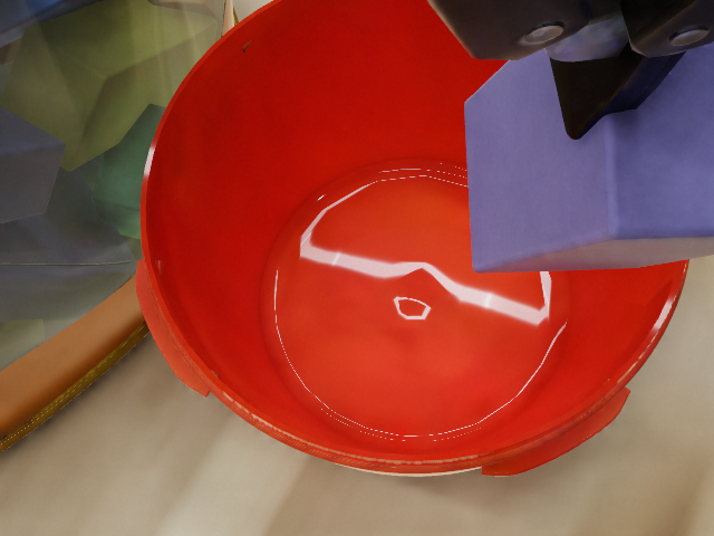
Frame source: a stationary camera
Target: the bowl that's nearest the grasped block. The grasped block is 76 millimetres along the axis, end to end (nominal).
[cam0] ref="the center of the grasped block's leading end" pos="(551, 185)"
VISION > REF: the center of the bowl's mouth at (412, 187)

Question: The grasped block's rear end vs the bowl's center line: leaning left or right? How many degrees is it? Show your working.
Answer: Bottom at (551, 185)
50 mm back along its center line: (651, 145)
If it were straight, that would be at (585, 51)
The difference has a component of 74.0 px right
At about 6.08 px/mm, that's 74.0 / 6.08 = 12.2 mm
Its rear end leans asin(12.2 / 50) = 14° that way, so its bottom points left
Answer: 14° right
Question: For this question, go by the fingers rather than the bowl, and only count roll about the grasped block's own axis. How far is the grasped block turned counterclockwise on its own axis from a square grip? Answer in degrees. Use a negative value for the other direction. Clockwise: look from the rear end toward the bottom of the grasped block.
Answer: -7
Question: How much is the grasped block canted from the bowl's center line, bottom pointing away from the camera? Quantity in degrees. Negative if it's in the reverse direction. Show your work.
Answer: Bottom at (551, 185)
50 mm back along its center line: (651, 145)
If it were straight, that would be at (585, 51)
The difference has a component of 75.2 px towards the camera
At about 5.15 px/mm, that's 75.2 / 5.15 = 14.6 mm
Its rear end leans asin(14.6 / 50) = 17° that way, so its bottom points away from the camera
Answer: 17
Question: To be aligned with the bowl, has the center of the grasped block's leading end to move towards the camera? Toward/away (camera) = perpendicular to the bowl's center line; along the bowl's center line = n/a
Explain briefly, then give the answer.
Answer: Bottom at (551, 185), bowl at (412, 187)
Gap along the axis ≈ 31.8 mm
Pushed straight in, it lands at (536, 244)
Its miss has a component of 44.5 px towards the camera
Scale that way ≈ 3.72 px/mm
Offset = 44.5 / 3.72 = 12.0 mm
Answer: no
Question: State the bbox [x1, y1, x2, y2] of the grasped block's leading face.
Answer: [462, 98, 640, 274]
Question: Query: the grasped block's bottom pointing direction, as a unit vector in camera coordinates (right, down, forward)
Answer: [-0.15, 0.06, 0.99]
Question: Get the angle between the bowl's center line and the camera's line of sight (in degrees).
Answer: 27
